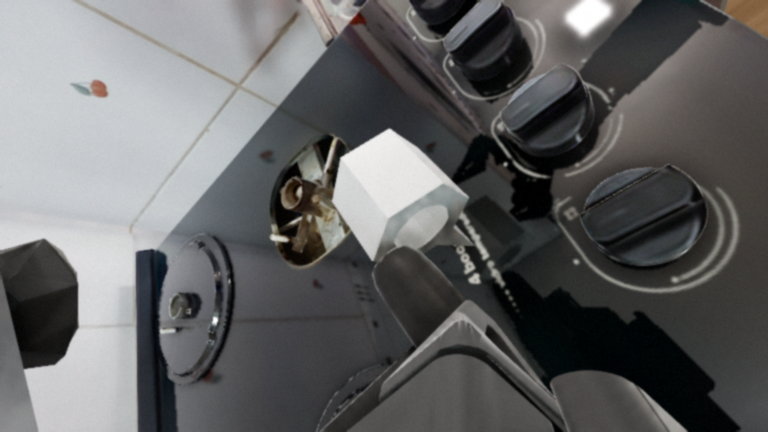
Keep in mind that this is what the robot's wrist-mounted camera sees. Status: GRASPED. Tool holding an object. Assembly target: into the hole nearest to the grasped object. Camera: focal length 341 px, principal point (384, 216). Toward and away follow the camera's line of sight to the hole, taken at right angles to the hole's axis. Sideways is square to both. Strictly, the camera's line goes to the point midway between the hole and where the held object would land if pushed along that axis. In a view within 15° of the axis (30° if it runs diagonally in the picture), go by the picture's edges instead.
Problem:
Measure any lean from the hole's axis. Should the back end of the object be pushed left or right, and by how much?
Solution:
Left, 2°
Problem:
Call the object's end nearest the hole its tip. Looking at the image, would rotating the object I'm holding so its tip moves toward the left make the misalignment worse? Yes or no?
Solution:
Yes
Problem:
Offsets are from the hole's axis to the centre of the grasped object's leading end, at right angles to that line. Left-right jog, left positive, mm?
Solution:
-19.1 mm
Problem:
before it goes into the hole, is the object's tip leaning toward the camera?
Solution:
yes
